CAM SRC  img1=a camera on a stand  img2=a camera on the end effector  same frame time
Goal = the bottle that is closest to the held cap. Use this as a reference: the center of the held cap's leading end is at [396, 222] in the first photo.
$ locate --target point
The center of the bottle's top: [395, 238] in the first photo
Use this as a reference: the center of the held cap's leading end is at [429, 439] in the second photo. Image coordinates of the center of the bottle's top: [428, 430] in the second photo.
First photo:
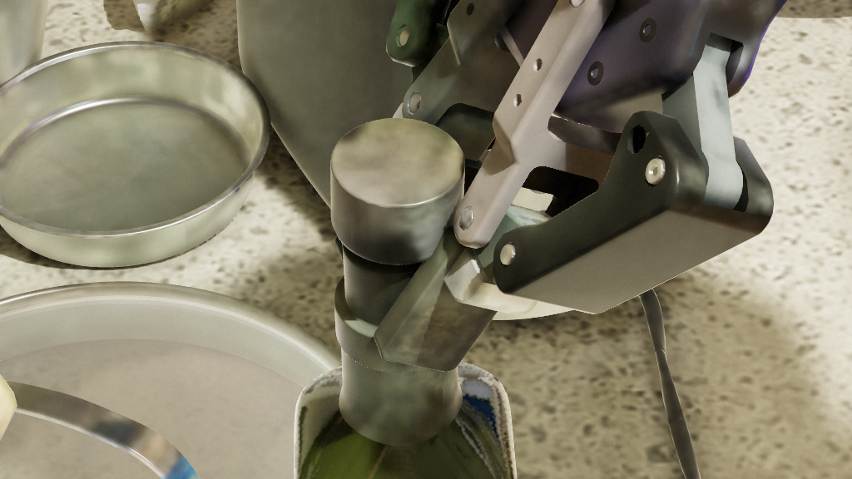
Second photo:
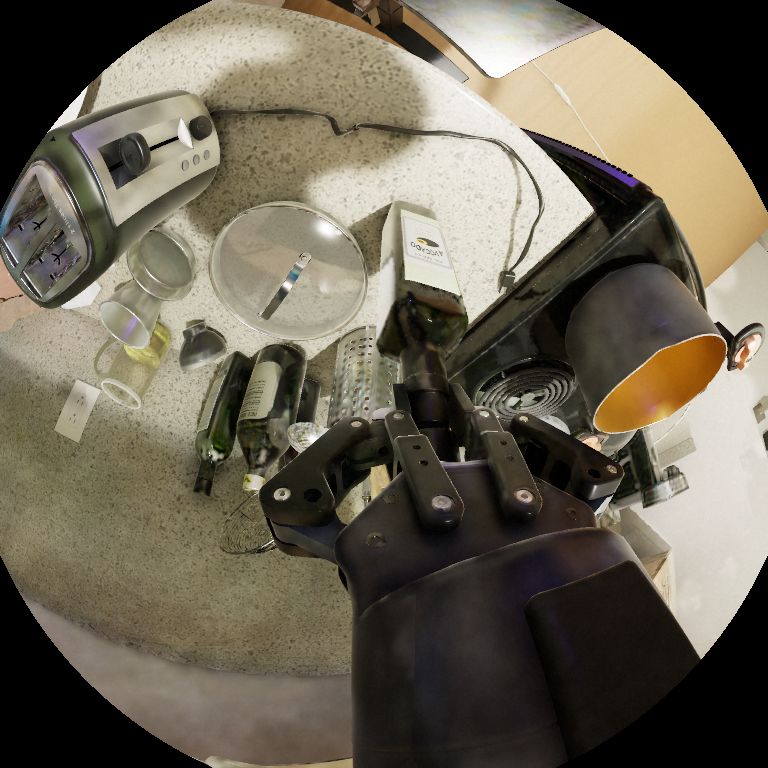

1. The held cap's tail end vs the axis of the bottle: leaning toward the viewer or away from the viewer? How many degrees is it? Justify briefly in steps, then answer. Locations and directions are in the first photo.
If it were straight, the held cap would be seen about 48° from end-on
It's seen about 47° from end-on
Its tail end leans 48 - 47 = 1° toward the viewer, so its leading end points away from the viewer
Answer: toward, 1°

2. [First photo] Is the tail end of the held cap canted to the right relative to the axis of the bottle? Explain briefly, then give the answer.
Leading end at [396, 222]
10 mm back along its center line: [397, 189]
If it were straight, that would be at [395, 189]
The difference has a component of 1.8 px to the right
At about 4.4 px/mm, that's 1.8 / 4.4 = 0.4 mm
Its tail end leans asin(0.4 / 10) = 2° that way, so its leading end points to the left
Answer: yes

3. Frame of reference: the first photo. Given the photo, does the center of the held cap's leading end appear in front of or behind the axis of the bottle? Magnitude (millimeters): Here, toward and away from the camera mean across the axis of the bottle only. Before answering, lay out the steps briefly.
The first photo: leading end at [396, 222], bottle at [395, 238]
The second photo: leading end at [429, 439], bottle at [428, 430]
Let g be the gap along the axis, d the offset away from the first photo's camera, and s the offset to the right in the first photo
s ≈ 0.5 mm
In the first photo it looks 3.8 mm out along the axis: 0.74 g + 0.67 d = 3.8
In the second photo it looks 5.0 mm out along the axis: 0.9 g - 0.19 d - 0.39 s = 5.0
Solving: g = 5.7 mm, d = -0.6 mm
Answer: in front, 0.6 mm
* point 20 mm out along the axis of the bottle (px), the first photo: [392, 173]
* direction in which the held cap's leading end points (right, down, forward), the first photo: [-0.02, 0.72, 0.69]
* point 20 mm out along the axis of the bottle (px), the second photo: [429, 464]
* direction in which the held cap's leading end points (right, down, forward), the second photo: [-0.02, -0.80, 0.60]
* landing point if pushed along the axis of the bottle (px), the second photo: [429, 430]
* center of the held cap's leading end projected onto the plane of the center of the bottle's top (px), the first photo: [397, 240]
